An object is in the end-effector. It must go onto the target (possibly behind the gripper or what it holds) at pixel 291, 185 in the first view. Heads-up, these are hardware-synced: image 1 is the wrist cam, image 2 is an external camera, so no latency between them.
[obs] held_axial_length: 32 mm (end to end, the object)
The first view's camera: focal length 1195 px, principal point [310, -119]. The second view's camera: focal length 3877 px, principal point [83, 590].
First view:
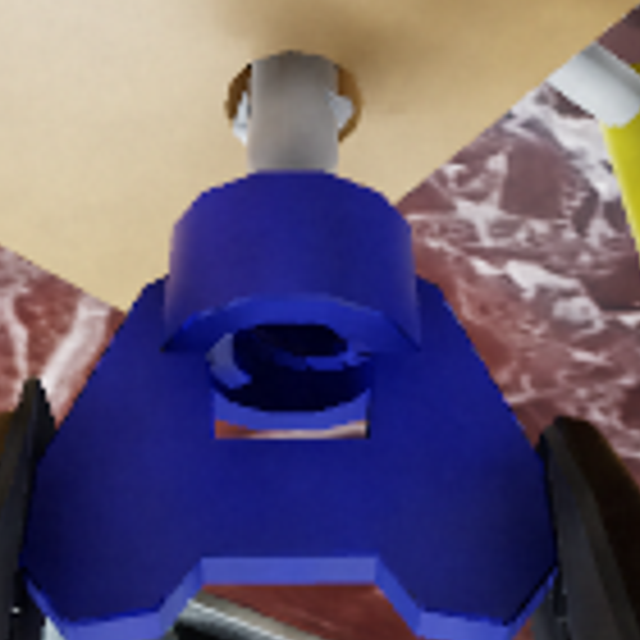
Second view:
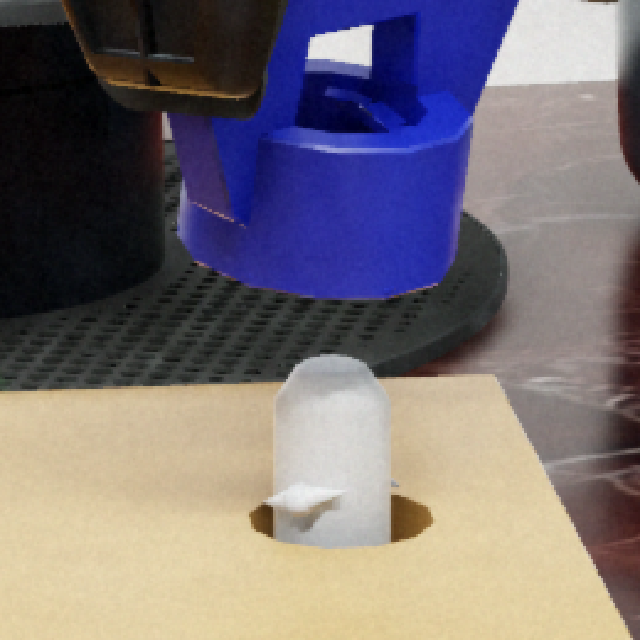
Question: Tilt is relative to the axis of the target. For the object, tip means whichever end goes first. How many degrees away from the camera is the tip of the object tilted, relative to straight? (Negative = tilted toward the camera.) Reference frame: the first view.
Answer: -9°

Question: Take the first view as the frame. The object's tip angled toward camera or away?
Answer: toward

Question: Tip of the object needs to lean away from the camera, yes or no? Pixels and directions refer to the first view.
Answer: Yes

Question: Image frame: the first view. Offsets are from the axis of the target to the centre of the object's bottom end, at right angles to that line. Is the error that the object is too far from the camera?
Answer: No

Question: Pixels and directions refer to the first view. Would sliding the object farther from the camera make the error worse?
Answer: No

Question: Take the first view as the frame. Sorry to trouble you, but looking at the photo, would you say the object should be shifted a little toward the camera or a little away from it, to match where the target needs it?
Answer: away
